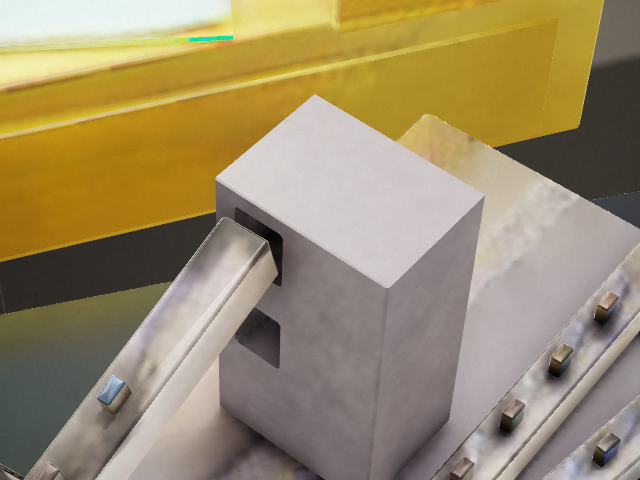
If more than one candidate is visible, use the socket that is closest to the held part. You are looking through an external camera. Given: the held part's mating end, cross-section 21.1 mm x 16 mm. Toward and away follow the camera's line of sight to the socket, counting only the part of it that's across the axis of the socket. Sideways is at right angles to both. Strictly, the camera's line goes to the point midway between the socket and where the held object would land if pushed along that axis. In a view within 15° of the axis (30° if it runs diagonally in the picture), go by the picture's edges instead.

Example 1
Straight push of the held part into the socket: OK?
No. Swing the held part's tail end 11.3° up in the image and 13.7° towards the camera, pivoting on its leading end. Turn it 2.5° counterclockwise, as seen from its tail end. Shift the held part 1.9 mm down in the image and 5.0 mm away from the camera. Then guide it straight in.

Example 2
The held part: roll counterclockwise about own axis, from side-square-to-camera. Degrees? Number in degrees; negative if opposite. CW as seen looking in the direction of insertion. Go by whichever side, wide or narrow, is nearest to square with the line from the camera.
21.9

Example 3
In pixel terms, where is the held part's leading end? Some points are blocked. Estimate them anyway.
(252, 243)

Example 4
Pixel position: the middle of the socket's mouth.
(258, 247)

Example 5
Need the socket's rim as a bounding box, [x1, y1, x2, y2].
[234, 205, 283, 288]

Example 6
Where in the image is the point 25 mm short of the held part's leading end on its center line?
(199, 313)

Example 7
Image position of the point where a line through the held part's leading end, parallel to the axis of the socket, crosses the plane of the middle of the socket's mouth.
(260, 236)

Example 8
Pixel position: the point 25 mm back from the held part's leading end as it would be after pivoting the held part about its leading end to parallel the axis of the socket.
(192, 296)

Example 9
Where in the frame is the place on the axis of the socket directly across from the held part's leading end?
(250, 254)
